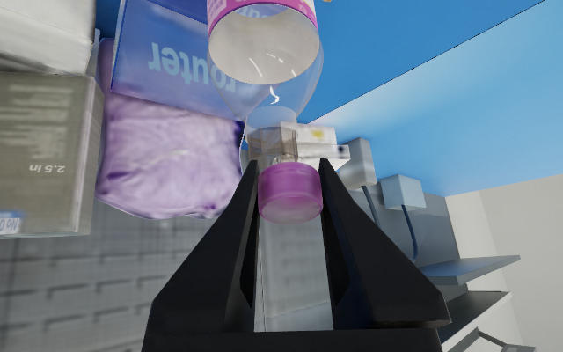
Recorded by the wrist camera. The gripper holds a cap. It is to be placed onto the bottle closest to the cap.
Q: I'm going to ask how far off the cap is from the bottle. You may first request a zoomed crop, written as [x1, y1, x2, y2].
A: [200, 110, 330, 240]
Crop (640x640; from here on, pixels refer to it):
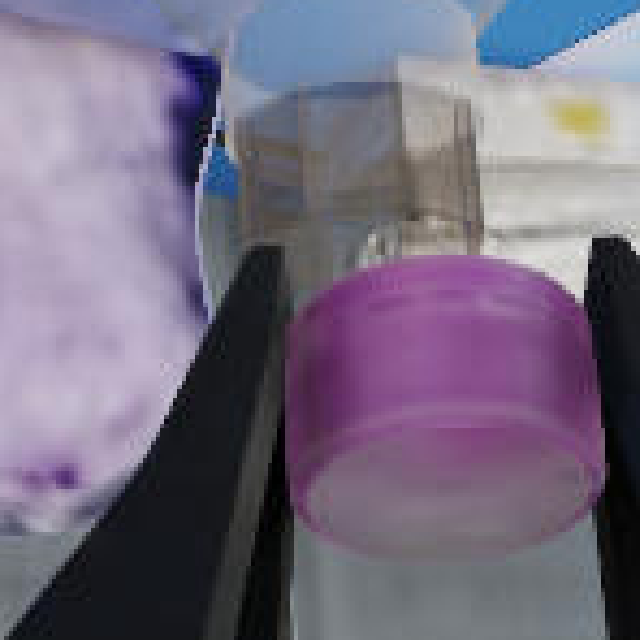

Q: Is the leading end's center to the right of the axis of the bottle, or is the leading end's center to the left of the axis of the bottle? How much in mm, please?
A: right, 6.1 mm

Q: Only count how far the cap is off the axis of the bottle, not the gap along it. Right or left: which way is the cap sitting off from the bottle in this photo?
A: right

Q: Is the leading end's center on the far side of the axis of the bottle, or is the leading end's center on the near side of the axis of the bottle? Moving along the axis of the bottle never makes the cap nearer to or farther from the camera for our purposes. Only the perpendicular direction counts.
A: far side

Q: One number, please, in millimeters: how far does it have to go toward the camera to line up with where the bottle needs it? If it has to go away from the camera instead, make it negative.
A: +3.3 mm

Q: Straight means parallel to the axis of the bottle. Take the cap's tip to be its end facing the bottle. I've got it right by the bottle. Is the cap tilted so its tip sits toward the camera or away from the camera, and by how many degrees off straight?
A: Tip away from the camera, 19°

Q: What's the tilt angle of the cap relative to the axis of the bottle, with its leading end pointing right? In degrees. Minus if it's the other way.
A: 2
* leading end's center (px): (437,346)
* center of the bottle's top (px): (365,251)
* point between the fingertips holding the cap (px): (437,277)
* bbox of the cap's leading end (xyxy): [283, 251, 591, 426]
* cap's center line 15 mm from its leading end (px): (447,480)
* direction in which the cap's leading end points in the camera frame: [-0.05, -0.82, 0.58]
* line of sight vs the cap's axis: 56°
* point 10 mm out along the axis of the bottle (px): (373,349)
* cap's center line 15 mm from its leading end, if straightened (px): (452,497)
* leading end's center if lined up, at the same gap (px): (373,343)
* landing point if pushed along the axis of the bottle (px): (428,256)
